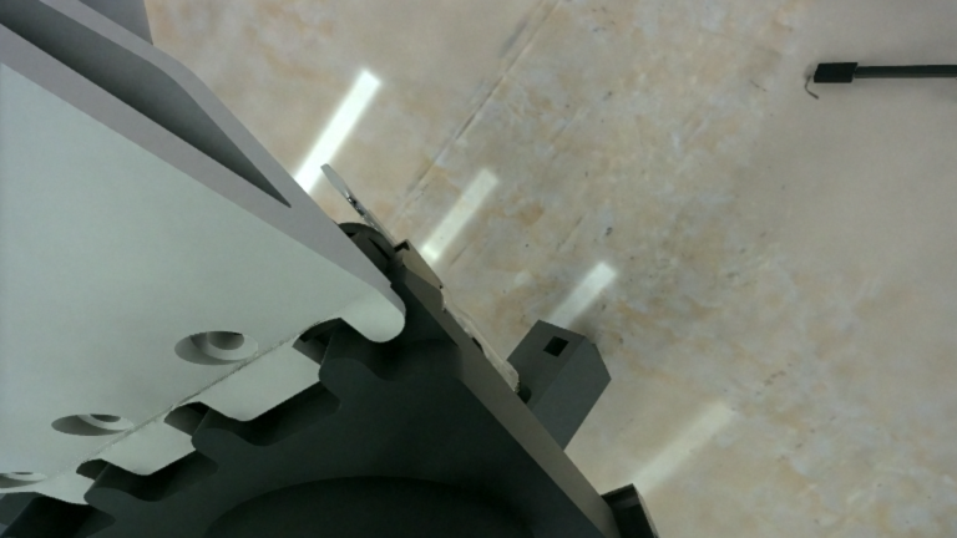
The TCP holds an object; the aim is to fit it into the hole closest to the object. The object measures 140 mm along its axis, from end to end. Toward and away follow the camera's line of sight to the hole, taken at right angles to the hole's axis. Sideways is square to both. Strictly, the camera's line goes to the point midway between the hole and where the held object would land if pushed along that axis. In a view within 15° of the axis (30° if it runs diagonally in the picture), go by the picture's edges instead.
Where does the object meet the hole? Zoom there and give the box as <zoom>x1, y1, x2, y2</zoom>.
<zoom>450, 330, 580, 460</zoom>
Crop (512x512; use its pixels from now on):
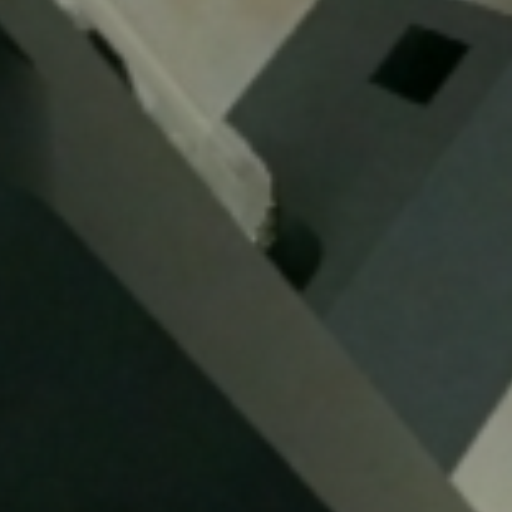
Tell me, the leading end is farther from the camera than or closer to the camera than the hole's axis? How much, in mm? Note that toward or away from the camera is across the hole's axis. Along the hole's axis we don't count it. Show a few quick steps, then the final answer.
Leading end at x=244, y=228, hole at x=268, y=263
Gap along the axis ≈ 6.1 mm
Pushed straight in, it lands at x=265, y=253
Its miss has a component of 9.0 px farther from the camera
Scale that way ≈ 5.76 px/mm
Offset = 9.0 / 5.76 = 1.6 mm
So: 1.6 mm farther
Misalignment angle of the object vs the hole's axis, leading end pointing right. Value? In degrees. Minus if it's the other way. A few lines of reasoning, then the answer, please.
Leading end at x=244, y=228
10 mm back along its center line: x=208, y=186
If it were straight, that would be at x=209, y=185
The difference has a component of 0.7 px left
At about 7.77 px/mm, that's 0.7 / 7.77 = 0.1 mm
Its back end leans asin(0.1 / 10) = 1° that way, so its leading end points right
So: 1
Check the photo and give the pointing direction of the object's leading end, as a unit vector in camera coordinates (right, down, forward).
[0.50, 0.70, 0.51]
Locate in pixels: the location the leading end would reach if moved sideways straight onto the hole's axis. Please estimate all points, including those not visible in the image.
x=247, y=237
